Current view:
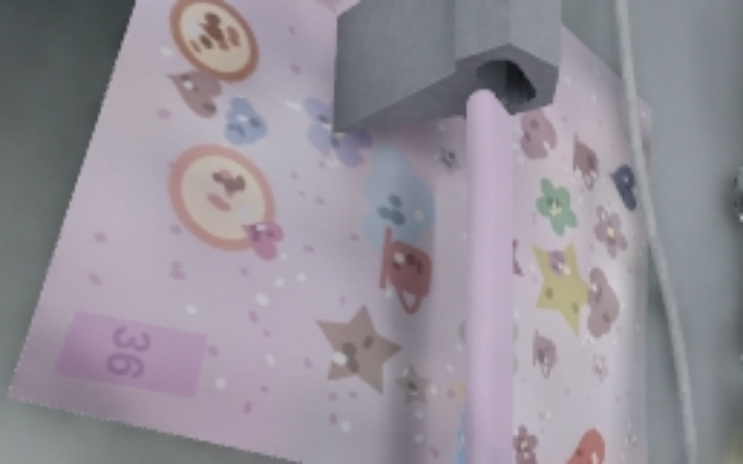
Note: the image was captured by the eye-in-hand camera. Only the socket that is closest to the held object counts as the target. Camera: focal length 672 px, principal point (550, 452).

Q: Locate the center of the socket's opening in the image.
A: (506, 83)
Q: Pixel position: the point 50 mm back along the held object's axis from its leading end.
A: (488, 287)
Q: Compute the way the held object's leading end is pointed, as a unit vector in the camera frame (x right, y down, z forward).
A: [0.00, -0.99, 0.14]
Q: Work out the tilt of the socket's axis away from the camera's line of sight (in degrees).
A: 55°
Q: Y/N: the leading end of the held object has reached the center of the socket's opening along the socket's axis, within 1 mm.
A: no
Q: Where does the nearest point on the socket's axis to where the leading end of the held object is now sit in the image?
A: (506, 110)
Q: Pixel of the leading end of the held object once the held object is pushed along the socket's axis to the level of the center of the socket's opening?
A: (490, 76)
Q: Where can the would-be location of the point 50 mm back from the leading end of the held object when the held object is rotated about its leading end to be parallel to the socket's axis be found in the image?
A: (487, 289)
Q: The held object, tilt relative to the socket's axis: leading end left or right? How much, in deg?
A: 0°
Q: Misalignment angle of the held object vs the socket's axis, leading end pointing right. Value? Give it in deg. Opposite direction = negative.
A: 0
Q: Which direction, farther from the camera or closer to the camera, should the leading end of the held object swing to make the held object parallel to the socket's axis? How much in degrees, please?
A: closer, 2°
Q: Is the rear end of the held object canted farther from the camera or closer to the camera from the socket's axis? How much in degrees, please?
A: closer, 2°
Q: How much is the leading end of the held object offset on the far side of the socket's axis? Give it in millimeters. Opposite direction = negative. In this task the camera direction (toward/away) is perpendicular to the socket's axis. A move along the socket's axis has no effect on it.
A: -2.6
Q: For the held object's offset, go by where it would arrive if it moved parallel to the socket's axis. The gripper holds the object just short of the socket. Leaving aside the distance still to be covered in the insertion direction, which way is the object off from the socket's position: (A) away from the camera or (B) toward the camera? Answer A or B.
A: B
